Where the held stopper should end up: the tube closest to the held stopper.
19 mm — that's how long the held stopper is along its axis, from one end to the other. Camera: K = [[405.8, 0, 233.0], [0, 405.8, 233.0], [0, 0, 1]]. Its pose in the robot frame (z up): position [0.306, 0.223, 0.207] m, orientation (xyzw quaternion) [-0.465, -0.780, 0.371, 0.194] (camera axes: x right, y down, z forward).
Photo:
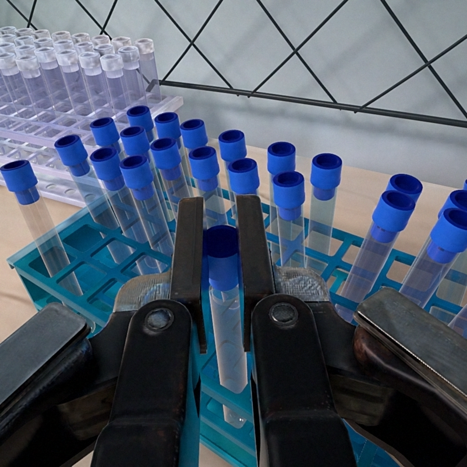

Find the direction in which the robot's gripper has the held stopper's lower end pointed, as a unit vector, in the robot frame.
[-0.08, -0.06, -0.99]
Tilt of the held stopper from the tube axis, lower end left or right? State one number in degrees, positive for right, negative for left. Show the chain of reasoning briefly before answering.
Lower end at (224,280)
10 mm back along its center line: (223,260)
If it were straight, that would be at (222,257)
The difference has a component of 0.2 px right
At about 3.28 px/mm, that's 0.2 / 3.28 = 0.1 mm
Its back end leans asin(0.1 / 10) = 1° that way, so its lower end points left
Final answer: -1
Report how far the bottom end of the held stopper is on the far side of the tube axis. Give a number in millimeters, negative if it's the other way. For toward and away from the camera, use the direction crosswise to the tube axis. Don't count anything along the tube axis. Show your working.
Lower end at (224,280), tube at (226,288)
Gap along the axis ≈ 7.2 mm
Pushed straight in, it lands at (225,294)
Its miss has a component of 6.0 px towards the camera
Scale that way ≈ 2.25 px/mm
Offset = 6.0 / 2.25 = 2.7 mm
Final answer: -2.7
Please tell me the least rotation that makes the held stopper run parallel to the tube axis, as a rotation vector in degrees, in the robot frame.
[4, -5, 0]
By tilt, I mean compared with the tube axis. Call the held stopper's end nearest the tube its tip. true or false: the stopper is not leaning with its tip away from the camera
false
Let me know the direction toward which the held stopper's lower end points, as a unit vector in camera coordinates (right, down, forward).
[0.03, 0.69, 0.73]
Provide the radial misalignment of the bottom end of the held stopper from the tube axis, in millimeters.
2.7
